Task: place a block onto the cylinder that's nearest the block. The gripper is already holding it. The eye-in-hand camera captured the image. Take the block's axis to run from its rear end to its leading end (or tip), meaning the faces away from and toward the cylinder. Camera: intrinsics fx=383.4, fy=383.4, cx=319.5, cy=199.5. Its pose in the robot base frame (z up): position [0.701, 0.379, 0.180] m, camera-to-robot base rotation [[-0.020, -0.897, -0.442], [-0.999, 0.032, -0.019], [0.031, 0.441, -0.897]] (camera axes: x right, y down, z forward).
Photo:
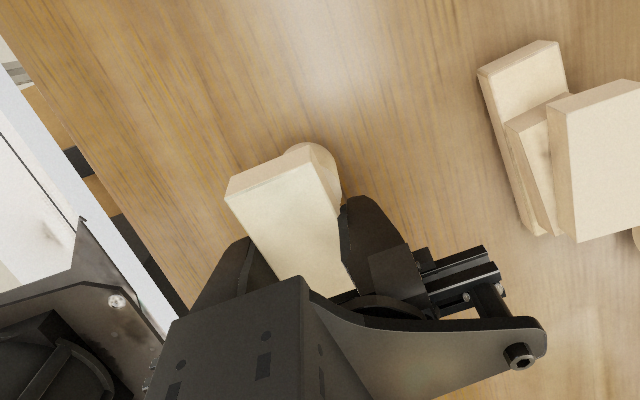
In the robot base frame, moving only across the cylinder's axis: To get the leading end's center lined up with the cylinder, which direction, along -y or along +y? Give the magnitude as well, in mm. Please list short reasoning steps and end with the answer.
Move right ≈ 0.8 mm, along [-0.03, -1.00, 0.00]
Move to the far side ≈ -1.6 mm, along [-1.00, 0.03, 0.00]
y: 0.8 × -1.0 + -1.6 × 0.03 = -0.8 mm
Answer: 0.8 mm -y
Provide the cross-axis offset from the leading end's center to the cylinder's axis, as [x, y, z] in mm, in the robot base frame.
[1.6, -0.9, 0.0]
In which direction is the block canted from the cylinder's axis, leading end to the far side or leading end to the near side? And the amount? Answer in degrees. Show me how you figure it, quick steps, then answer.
Leading end at [306, 226]
10 mm back along its center line: [306, 243]
If it were straight, that would be at [306, 240]
The difference has a component of 2.3 px to the far side
At about 2.38 px/mm, that's 2.3 / 2.38 = 1.0 mm
Its rear end leans asin(1.0 / 10) = 6° that way, so its leading end points to the near side
Answer: 6° to the near side
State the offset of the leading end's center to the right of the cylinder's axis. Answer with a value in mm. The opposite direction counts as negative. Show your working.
Leading end at [306, 226], cylinder at [308, 195]
Gap along the axis ≈ 23.8 mm
Pushed straight on, it lands at [306, 199]
Its miss has a component of 1.9 px left
Scale that way ≈ 2.31 px/mm
Offset = 1.9 / 2.31 = 0.8 mm
Answer: -0.8
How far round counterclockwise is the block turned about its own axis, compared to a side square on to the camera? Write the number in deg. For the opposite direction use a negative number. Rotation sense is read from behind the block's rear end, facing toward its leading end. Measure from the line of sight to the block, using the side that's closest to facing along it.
23
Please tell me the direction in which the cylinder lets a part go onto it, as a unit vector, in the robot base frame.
[0.00, 0.00, -1.00]
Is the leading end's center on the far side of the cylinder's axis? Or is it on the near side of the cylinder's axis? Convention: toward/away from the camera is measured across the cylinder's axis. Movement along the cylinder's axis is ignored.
Far side
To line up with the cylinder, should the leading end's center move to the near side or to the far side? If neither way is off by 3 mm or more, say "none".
none
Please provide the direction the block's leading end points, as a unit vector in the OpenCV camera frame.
[-0.05, -0.52, 0.85]
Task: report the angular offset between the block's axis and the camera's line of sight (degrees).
36
